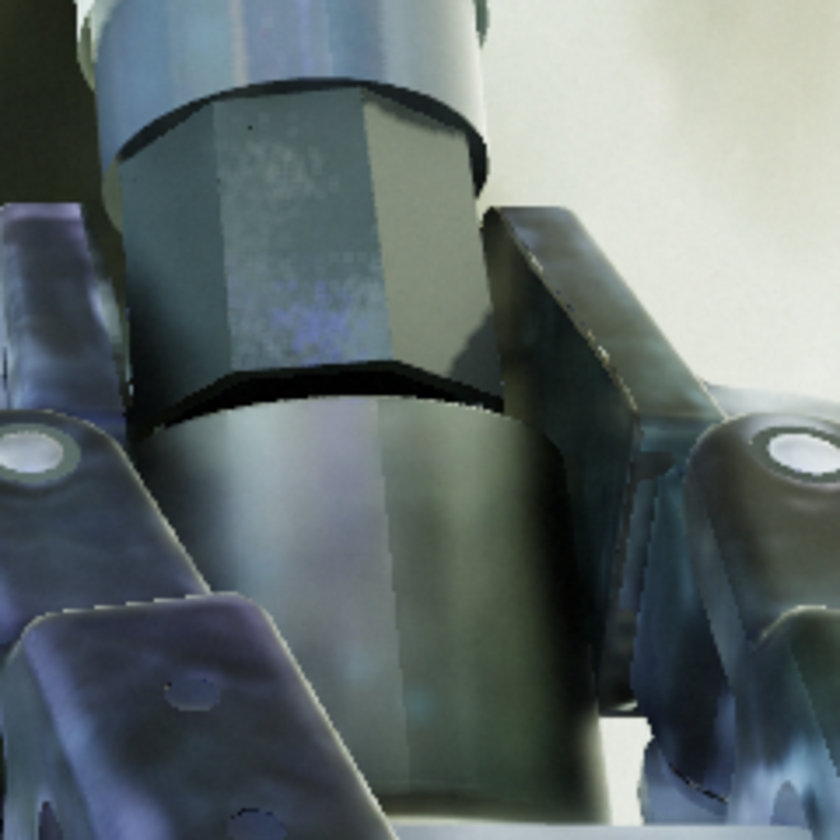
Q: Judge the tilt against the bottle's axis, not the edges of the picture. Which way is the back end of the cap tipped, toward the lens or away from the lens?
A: Away from the lens
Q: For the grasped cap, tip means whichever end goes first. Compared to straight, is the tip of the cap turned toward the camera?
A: Yes
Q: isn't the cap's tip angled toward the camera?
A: yes
